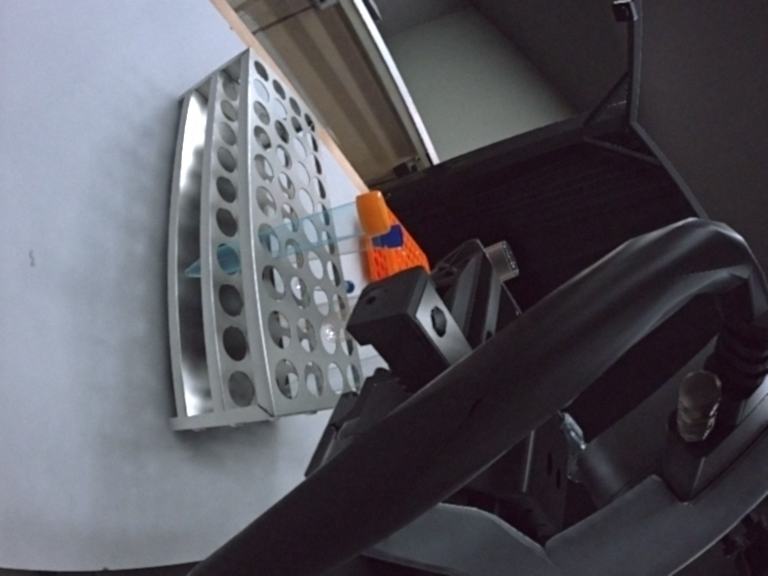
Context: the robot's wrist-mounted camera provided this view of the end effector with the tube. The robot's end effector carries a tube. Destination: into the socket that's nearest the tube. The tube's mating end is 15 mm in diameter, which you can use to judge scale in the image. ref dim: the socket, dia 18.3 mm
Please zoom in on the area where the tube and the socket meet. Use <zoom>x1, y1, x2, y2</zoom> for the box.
<zoom>250, 280, 350, 380</zoom>
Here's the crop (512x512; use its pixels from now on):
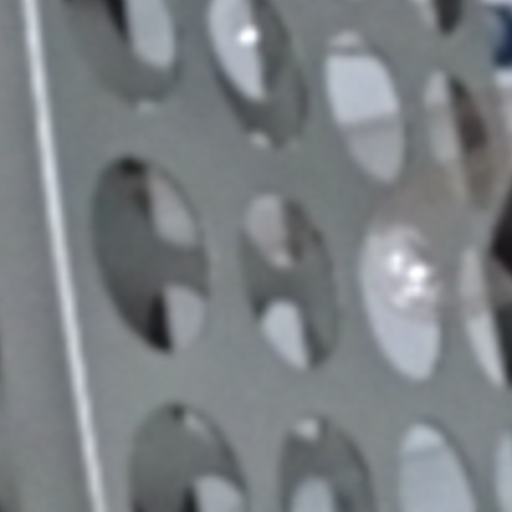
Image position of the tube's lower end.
[385, 269]
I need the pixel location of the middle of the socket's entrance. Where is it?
[291, 280]
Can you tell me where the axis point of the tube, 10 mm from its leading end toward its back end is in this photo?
[460, 239]
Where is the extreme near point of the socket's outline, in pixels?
[244, 293]
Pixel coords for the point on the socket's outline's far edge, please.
[334, 268]
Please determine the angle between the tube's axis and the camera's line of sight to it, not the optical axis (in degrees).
52.2 degrees
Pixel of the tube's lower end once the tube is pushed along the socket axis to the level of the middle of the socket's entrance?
[308, 290]
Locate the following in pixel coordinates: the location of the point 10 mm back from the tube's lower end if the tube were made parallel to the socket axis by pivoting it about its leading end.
[471, 245]
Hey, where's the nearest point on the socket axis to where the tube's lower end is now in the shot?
[368, 258]
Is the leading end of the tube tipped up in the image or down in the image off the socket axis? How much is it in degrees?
Down, 4.6 degrees
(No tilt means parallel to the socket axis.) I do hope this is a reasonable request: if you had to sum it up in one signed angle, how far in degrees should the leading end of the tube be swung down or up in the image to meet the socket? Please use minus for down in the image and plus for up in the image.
+4.6°
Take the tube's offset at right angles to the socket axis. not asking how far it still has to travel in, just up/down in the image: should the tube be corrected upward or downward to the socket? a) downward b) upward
b
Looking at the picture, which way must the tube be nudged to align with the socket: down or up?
Up
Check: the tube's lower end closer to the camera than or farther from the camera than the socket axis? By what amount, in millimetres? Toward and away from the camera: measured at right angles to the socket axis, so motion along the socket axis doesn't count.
Farther, 2.8 mm
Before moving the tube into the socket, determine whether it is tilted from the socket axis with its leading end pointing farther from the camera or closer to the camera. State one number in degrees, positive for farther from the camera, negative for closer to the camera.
10.0
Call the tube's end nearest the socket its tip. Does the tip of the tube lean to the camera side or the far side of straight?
It leans to the far side, by 10.0°.
